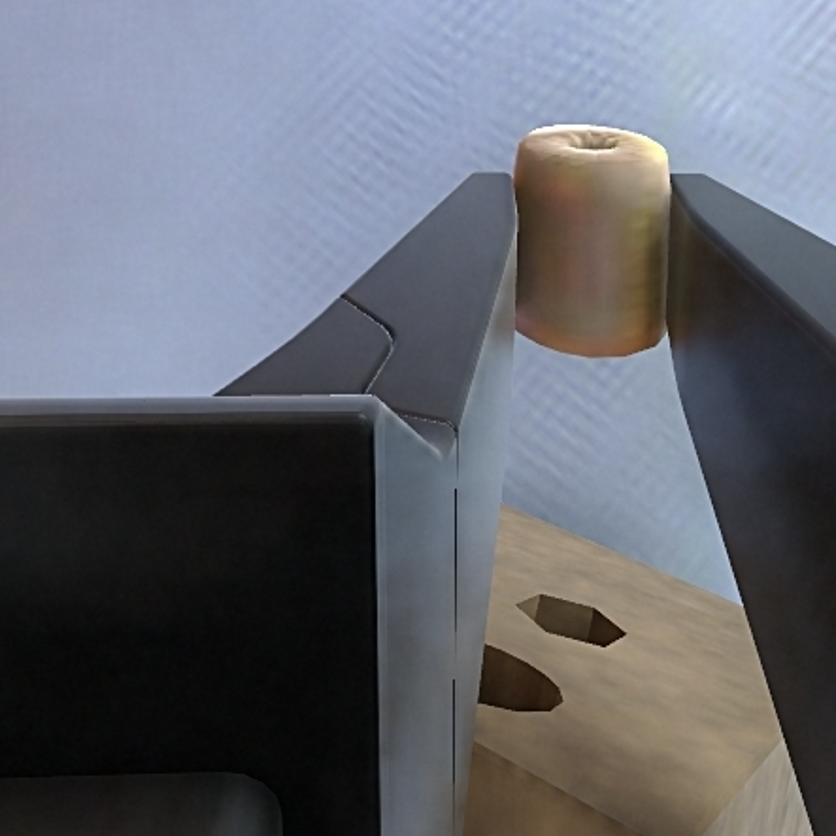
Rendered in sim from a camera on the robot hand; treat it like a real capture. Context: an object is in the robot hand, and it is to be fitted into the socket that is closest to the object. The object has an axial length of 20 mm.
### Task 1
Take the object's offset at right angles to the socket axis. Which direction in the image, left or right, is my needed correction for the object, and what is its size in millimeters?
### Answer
Left, 2.5 mm

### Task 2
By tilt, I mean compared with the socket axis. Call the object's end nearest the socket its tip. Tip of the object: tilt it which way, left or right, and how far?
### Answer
10° to the left

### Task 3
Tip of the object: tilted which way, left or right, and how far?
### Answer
10° to the right

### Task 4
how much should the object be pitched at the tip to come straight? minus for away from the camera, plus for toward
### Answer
+26°

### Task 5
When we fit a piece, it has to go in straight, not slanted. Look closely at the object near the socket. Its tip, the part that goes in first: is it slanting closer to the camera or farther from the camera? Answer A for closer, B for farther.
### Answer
B

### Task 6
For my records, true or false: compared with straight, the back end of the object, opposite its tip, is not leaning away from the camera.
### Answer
True
